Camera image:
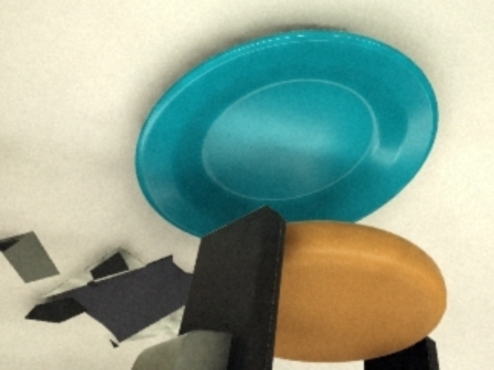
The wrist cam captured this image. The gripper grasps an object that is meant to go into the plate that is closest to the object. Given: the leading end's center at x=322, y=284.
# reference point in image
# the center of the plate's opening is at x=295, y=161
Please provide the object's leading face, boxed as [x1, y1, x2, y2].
[207, 216, 439, 332]

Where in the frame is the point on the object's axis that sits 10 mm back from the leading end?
x=322, y=318

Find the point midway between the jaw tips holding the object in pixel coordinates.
x=330, y=281

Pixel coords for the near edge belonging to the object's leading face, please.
x=305, y=216

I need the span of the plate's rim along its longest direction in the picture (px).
278

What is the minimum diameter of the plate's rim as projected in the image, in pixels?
181

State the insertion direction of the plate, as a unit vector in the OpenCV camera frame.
[-0.23, -0.70, 0.68]

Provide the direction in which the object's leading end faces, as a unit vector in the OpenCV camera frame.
[0.02, -0.70, 0.72]

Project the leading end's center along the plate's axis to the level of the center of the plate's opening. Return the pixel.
x=292, y=169

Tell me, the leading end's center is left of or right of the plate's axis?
Left

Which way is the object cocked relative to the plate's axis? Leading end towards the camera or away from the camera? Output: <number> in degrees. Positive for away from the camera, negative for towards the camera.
4

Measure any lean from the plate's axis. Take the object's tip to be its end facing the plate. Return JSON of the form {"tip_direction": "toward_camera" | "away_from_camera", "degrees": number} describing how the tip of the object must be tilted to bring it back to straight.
{"tip_direction": "toward_camera", "degrees": 4}

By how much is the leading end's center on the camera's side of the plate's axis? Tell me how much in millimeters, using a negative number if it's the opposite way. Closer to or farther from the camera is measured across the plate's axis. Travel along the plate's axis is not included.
-3.8

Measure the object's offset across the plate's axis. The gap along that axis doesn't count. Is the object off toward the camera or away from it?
away

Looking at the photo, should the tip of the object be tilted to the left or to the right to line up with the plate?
To the left.

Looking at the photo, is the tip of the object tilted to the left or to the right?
To the right.

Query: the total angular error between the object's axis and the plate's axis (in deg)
15
